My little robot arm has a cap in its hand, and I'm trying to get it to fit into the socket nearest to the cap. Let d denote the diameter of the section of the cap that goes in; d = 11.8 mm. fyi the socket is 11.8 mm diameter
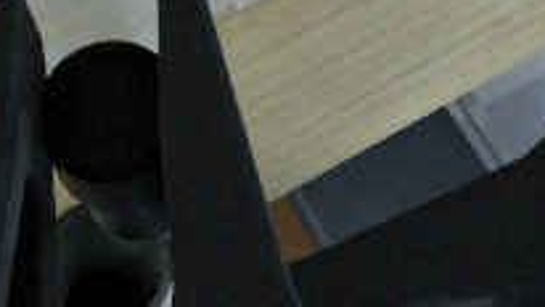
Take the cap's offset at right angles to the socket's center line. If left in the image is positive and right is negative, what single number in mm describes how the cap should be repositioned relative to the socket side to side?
+3.9 mm

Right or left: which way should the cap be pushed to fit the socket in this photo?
It should be pushed to the left.

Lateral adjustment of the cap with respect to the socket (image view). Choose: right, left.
Left

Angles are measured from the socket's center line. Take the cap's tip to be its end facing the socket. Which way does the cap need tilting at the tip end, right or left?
Left

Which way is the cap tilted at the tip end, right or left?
Right

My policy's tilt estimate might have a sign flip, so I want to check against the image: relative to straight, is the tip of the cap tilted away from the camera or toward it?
The tip is tilted away from the camera.

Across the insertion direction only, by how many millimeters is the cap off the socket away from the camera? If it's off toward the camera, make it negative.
+7.7 mm

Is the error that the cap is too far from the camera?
Yes

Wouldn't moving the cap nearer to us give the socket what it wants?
Yes
